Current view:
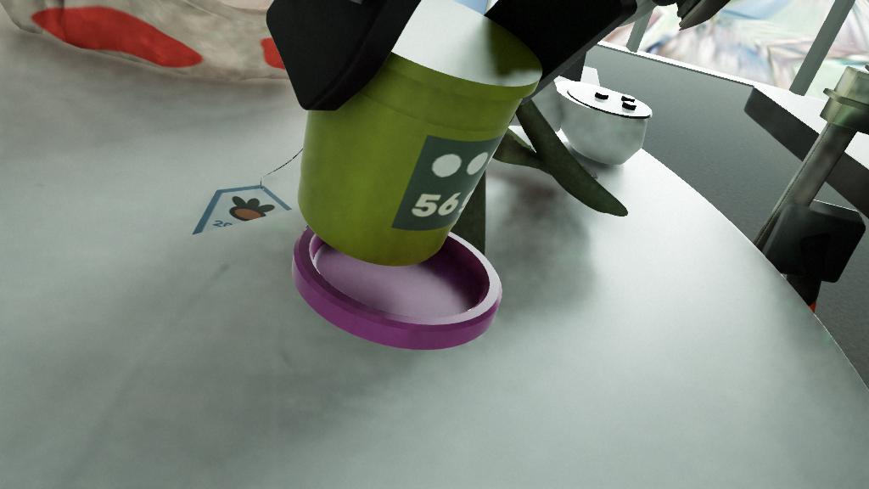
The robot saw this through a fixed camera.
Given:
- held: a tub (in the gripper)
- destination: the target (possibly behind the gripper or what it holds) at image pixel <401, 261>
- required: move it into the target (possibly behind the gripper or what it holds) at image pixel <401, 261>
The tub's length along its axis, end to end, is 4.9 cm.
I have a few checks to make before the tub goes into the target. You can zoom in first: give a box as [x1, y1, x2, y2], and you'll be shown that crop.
[120, 0, 560, 440]
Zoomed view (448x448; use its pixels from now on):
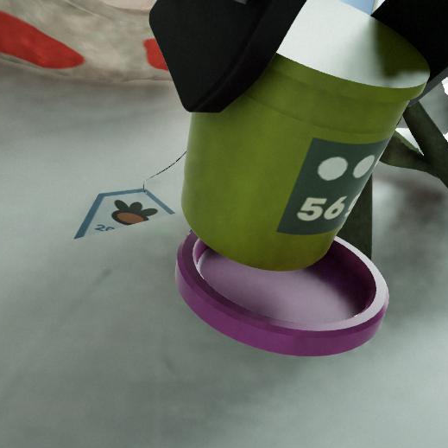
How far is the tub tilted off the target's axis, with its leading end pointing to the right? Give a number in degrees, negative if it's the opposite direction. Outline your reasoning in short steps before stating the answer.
Leading end at (256, 221)
30 mm back along its center line: (296, 112)
If it were straight, that would be at (283, 101)
The difference has a component of 15.6 px to the right
At about 4.63 px/mm, that's 15.6 / 4.63 = 3.4 mm
Its top leans asin(3.4 / 30) = 7° that way, so its leading end points to the left
Answer: -7
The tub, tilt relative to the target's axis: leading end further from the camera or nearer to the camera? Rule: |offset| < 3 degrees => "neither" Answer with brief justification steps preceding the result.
If it were straight, the tub would be seen about 63° from end-on
It's seen about 56° from end-on
Its top leans 63 - 56 = 7° nearer to the camera, so its leading end points further from the camera
Answer: further
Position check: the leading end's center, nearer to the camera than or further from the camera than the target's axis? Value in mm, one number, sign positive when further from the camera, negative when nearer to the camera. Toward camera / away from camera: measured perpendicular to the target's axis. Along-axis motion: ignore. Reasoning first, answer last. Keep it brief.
Leading end at (256, 221), target at (286, 266)
Gap along the axis ≈ 5.0 mm
Pushed straight in, it lands at (252, 239)
Its miss has a component of 18.2 px further from the camera
Scale that way ≈ 2.08 px/mm
Offset = 18.2 / 2.08 = 8.8 mm
Answer: 8.8
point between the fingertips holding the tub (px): (290, 79)
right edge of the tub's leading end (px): (328, 246)
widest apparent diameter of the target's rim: 182 px
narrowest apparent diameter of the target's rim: 92 px
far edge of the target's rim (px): (294, 225)
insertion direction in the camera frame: [-0.24, 0.85, 0.47]
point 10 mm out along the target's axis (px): (296, 229)
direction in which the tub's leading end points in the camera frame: [-0.34, 0.76, 0.56]
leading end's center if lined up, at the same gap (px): (291, 247)
